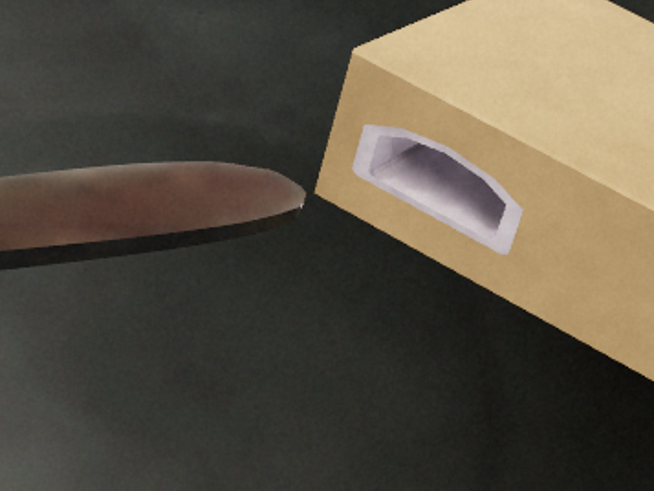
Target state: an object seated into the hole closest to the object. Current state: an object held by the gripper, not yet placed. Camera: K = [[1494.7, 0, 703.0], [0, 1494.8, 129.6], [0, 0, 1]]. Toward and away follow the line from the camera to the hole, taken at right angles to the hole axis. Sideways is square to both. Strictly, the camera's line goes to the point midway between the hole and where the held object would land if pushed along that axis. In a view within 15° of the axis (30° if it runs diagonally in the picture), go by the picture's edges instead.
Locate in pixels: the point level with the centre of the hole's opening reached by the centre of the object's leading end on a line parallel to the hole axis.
(346, 152)

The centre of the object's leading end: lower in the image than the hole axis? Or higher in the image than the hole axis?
Higher

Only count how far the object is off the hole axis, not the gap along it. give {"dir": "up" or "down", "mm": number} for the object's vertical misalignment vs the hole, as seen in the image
{"dir": "up", "mm": 6.8}

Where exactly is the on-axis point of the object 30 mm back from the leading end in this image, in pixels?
(73, 207)

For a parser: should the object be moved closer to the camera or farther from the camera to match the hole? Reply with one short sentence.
It should be moved closer to the camera.

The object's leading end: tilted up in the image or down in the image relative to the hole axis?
Down

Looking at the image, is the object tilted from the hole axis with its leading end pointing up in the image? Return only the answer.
No

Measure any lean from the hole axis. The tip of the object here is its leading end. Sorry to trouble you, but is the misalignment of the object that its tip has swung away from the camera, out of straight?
Yes

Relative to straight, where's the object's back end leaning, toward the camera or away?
It's leaning toward the camera.

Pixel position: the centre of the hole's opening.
(438, 181)

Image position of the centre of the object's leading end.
(282, 186)

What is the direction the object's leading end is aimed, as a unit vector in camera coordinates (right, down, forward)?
[0.24, -0.02, 0.97]

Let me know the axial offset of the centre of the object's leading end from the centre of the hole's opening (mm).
10.4 mm
